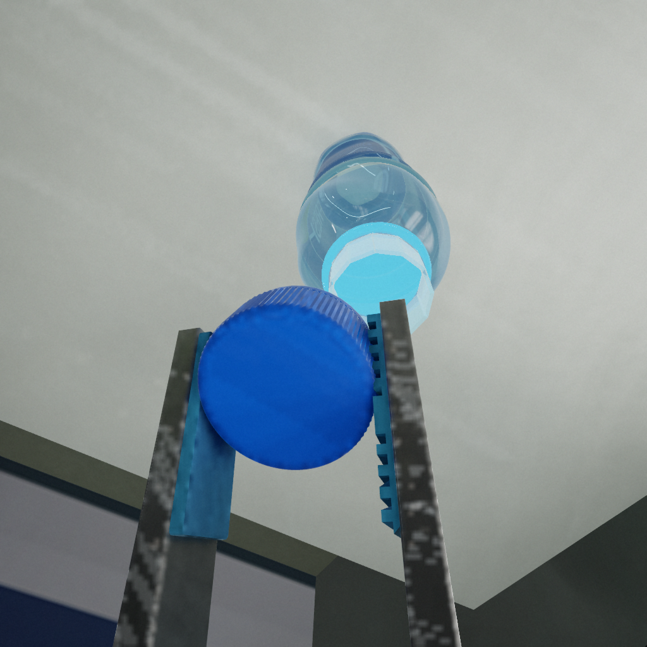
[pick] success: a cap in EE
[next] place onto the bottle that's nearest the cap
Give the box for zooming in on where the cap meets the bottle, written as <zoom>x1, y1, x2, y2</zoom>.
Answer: <zoom>50, 90, 450, 490</zoom>
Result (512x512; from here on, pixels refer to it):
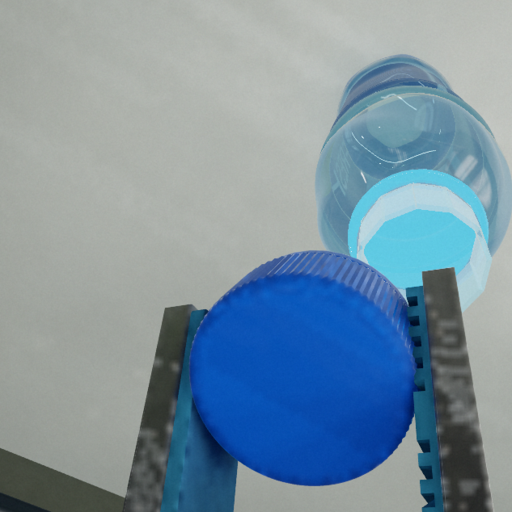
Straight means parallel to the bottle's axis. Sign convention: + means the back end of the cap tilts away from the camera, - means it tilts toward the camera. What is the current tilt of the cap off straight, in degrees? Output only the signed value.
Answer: -11
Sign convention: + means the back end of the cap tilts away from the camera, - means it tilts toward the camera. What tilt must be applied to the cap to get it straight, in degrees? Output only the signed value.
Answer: +11
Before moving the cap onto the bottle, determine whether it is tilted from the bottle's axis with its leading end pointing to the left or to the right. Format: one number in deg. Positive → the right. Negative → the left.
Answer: 6
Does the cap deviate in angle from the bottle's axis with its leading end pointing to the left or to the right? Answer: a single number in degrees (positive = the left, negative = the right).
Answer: -6
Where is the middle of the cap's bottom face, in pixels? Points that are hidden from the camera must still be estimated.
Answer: [321, 344]
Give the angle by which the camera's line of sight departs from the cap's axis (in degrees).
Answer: 26°
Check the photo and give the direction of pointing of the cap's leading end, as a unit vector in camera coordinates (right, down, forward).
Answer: [0.16, -0.31, 0.94]
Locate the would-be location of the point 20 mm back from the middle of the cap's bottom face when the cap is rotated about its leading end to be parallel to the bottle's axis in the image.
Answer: [312, 409]
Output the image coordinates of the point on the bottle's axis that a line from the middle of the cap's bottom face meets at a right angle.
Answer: [436, 346]
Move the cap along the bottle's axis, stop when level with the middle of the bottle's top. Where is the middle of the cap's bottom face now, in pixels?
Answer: [333, 267]
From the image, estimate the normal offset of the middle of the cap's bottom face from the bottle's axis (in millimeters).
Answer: 23.7 mm
